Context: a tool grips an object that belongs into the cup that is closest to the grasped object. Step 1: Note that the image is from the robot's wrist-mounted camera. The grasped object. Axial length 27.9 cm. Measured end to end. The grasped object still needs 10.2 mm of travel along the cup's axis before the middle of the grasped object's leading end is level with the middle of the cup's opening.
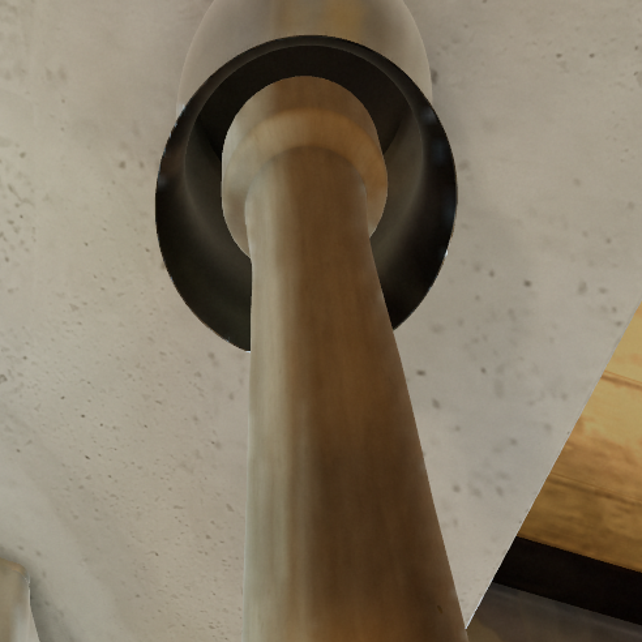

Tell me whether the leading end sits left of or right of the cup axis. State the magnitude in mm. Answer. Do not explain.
2.5 mm left
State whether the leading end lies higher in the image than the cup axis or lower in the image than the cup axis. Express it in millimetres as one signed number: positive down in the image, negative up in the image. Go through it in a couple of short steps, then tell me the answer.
Leading end at [299, 159], cup at [305, 212]
Gap along the axis ≈ 10.2 mm
Pushed straight in, it lands at [299, 148]
Its miss has a component of 63.5 px up in the image
Scale that way ≈ 4.24 px/mm
Offset = 63.5 / 4.24 = 15.0 mm
Final answer: -15.0
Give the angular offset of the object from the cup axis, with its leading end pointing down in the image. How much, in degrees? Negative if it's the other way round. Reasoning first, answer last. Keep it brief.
Leading end at [299, 159]
50 mm back along its center line: [310, 266]
If it were straight, that would be at [299, 219]
The difference has a component of 48.5 px down in the image
At about 4.8 px/mm, that's 48.5 / 4.8 = 10.1 mm
Its back end leans asin(10.1 / 50) = 12° that way, so its leading end points up in the image
Final answer: -12
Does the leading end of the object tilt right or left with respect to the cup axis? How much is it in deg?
4 degrees left
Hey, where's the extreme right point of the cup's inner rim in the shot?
[453, 215]
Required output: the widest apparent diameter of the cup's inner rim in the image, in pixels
319
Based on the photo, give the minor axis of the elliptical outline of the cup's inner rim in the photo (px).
291
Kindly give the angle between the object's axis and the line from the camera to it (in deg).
25
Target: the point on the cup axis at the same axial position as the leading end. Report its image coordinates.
[305, 224]
